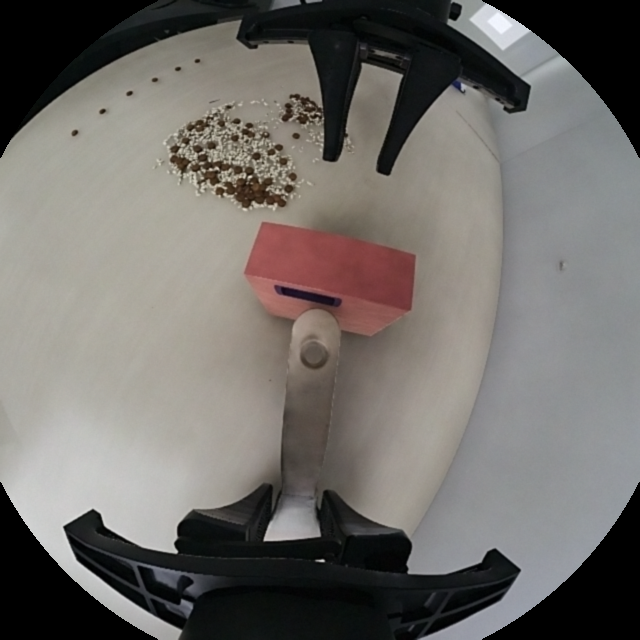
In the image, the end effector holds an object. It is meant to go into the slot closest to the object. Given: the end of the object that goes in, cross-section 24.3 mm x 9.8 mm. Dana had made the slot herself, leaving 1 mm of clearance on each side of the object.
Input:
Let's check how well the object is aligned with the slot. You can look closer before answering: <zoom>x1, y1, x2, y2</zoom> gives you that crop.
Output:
<zoom>200, 240, 440, 480</zoom>
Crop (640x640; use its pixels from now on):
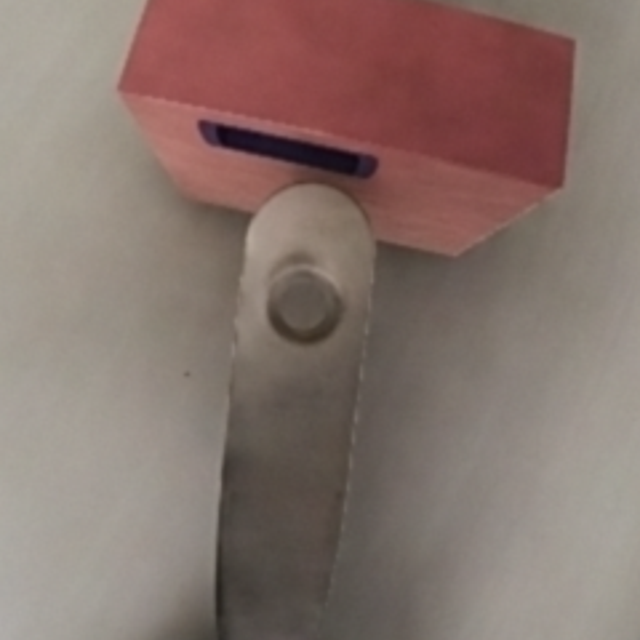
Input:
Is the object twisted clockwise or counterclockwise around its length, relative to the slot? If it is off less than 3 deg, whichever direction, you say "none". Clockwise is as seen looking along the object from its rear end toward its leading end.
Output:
none
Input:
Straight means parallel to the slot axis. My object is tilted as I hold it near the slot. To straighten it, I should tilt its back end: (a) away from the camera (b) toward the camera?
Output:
b
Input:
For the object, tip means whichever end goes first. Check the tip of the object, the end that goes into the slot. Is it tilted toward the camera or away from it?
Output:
Toward the camera
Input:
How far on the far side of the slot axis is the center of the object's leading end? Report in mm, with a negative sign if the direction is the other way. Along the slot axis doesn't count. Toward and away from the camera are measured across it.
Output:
7.7
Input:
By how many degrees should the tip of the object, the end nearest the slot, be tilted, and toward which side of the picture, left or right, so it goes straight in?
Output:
6° to the right
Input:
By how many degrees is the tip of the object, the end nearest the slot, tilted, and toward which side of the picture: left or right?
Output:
6° to the left
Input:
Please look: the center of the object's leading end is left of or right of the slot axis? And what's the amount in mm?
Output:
right, 6.8 mm
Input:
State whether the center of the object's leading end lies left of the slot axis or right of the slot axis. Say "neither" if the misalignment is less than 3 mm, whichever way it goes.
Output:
right
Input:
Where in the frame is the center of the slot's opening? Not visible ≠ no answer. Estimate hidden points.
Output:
(287, 150)
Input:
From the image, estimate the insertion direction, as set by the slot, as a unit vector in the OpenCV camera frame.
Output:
[0.21, -0.95, 0.22]
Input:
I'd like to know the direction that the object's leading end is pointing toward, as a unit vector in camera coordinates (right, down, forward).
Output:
[0.11, -0.99, 0.12]
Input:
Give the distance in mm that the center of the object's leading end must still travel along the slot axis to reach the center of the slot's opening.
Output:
2.6 mm
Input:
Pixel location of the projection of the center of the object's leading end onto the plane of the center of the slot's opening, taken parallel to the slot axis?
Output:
(320, 170)
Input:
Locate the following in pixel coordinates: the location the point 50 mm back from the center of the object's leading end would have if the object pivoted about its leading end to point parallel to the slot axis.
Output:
(260, 443)
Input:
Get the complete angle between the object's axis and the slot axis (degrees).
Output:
8 deg
